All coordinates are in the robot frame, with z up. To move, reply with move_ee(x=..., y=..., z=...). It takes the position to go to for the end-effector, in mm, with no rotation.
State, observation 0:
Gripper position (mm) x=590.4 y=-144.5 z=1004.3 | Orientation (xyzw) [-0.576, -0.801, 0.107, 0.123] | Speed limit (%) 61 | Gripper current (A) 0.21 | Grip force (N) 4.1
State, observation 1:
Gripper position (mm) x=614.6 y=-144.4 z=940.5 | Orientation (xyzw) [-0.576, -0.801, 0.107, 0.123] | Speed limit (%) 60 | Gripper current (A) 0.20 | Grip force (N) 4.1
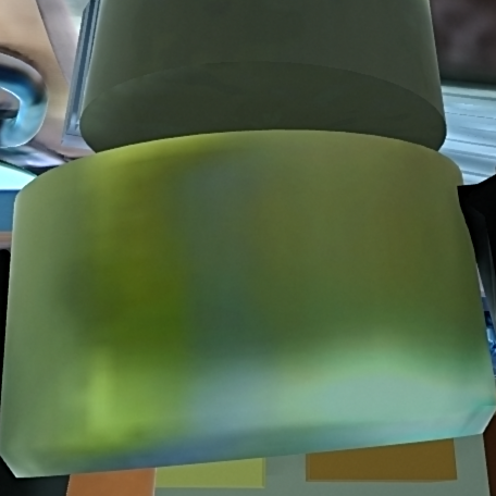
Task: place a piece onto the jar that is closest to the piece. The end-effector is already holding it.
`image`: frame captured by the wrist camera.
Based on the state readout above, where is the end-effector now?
x=614.6 y=-144.4 z=940.5
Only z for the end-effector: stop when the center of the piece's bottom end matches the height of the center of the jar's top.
move_ee(x=614.6, y=-144.4, z=935.3)
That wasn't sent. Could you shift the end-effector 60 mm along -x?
move_ee(x=554.6, y=-144.4, z=940.5)
